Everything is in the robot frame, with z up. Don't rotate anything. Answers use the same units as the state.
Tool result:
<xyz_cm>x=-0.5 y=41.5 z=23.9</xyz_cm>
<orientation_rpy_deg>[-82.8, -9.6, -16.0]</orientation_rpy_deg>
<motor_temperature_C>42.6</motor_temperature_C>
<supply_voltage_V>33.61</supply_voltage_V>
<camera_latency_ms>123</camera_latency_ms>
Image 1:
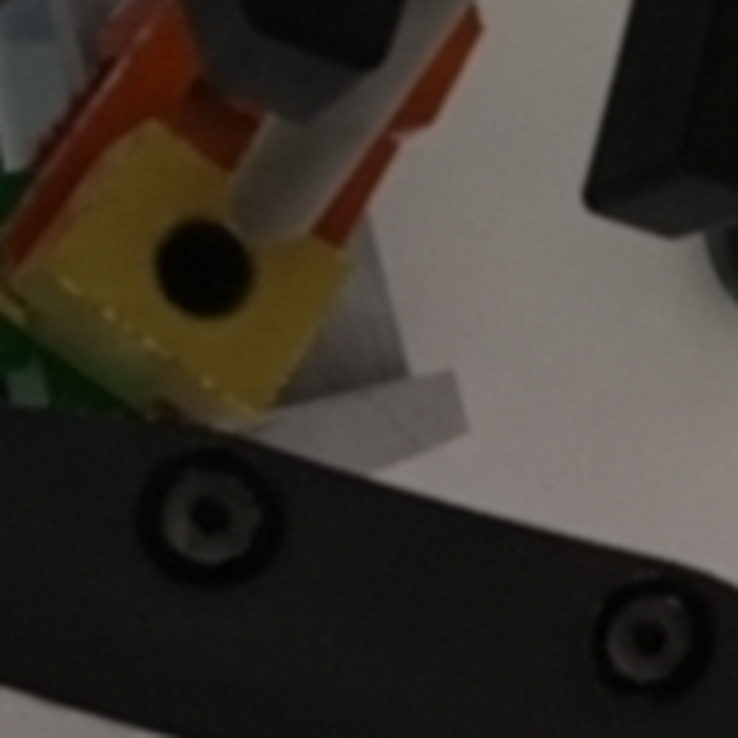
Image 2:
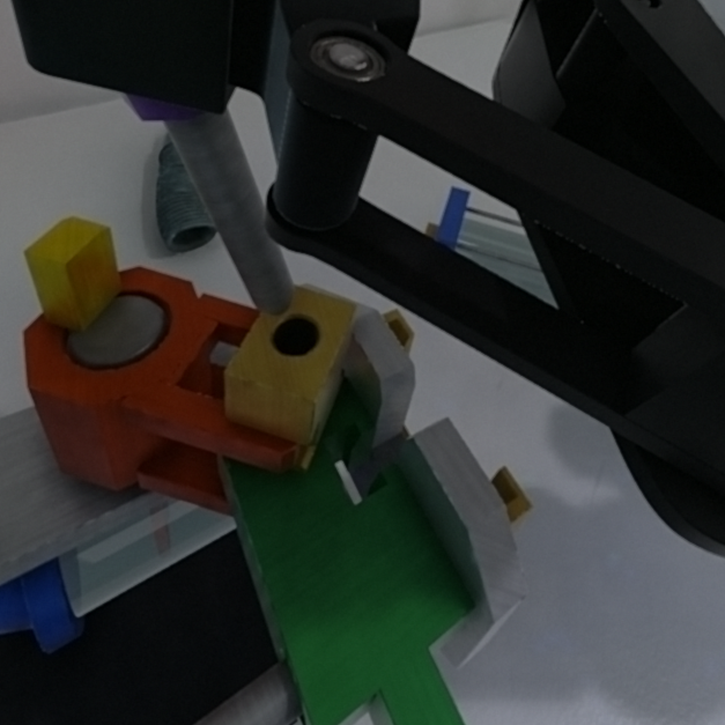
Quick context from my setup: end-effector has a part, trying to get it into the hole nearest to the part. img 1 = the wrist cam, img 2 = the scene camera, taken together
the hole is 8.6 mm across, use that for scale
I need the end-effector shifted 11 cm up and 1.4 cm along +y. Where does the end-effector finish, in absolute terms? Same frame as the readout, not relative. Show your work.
Now at x=-0.5 y=41.5 z=23.9
Move by x=0.0 y=1.4 z=11.0
x: -0.5 + 0.0 = -0.5
y: 41.5 + 1.4 = 42.9
z: 23.9 + 11.0 = 34.9
=> x=-0.5 y=42.9 z=34.9
